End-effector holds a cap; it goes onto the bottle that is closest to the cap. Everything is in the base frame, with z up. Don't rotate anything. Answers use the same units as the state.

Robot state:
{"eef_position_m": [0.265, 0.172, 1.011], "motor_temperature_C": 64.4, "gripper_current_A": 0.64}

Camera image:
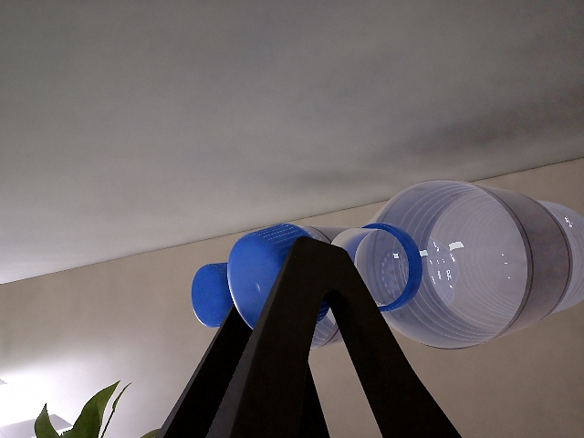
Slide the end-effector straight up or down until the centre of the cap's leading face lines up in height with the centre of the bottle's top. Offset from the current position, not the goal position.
[0.000, 0.000, -0.025]
